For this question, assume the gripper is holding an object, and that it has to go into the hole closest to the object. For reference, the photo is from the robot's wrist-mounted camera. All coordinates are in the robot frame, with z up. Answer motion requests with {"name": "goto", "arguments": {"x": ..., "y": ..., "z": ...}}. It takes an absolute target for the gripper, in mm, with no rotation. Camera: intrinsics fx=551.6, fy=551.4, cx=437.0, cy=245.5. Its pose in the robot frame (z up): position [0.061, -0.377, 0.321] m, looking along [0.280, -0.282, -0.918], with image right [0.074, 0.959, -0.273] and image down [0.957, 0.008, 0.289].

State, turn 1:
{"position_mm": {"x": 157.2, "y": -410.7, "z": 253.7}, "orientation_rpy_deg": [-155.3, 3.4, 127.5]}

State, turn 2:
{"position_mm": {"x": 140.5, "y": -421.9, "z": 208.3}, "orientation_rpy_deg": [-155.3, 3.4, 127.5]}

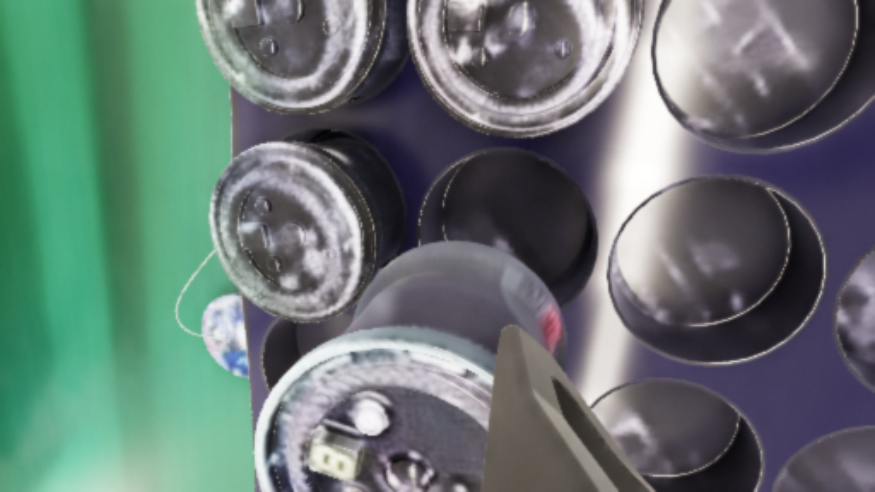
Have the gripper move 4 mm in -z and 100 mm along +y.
{"name": "goto", "arguments": {"x": 140.5, "y": -321.9, "z": 204.3}}

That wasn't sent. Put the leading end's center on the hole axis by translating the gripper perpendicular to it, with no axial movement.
{"name": "goto", "arguments": {"x": 120.7, "y": -414.5, "z": 208.3}}

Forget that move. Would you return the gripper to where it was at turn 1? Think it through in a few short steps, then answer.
Now at {"x": 140.5, "y": -421.9, "z": 208.3}
Move by {"x": 16.7, "y": 11.2, "z": 45.4}
x: 140.5 + 16.7 = 157.2
y: -421.9 + 11.2 = -410.7
z: 208.3 + 45.4 = 253.7
Answer: {"name": "goto", "arguments": {"x": 157.2, "y": -410.7, "z": 253.7}}
